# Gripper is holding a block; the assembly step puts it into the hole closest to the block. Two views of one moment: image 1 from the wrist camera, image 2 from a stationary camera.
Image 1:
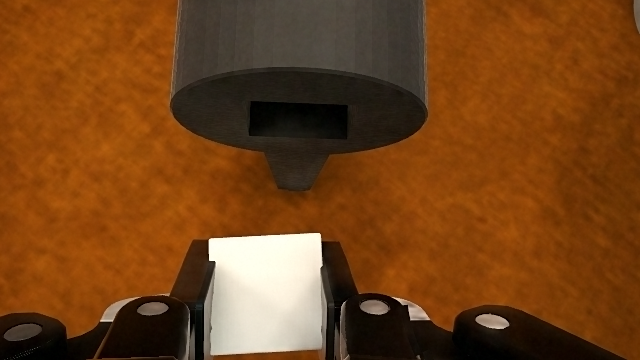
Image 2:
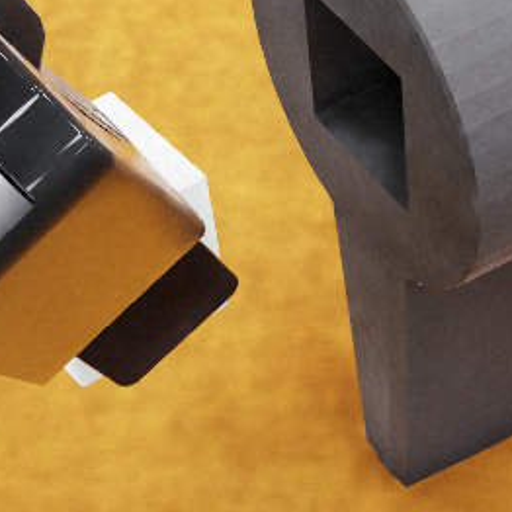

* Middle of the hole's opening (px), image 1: (299, 122)
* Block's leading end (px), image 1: (269, 241)
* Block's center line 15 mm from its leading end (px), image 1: (271, 306)
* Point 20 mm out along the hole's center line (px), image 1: (297, 206)
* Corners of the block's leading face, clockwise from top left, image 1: (208, 238), (320, 232), (320, 244), (225, 249)
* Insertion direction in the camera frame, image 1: [0.02, -0.97, 0.22]
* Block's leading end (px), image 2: (170, 197)
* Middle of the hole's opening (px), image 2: (355, 98)
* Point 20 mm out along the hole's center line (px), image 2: (230, 156)
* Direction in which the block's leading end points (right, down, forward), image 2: [0.82, -0.46, 0.34]
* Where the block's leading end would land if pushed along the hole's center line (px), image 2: (335, 120)
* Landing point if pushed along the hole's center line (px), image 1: (273, 132)
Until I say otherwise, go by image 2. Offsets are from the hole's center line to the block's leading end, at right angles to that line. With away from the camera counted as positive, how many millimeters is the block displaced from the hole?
10.6 mm
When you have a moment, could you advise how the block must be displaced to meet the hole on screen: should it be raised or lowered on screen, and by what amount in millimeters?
Raised, 1.7 mm
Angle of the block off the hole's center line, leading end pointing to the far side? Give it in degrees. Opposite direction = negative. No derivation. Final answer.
3
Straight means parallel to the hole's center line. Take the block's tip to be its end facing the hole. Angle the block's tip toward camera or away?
toward
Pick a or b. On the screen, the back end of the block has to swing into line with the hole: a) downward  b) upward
b
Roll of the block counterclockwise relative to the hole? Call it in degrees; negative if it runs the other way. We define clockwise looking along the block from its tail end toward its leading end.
3
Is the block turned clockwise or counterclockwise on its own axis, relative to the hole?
Counterclockwise
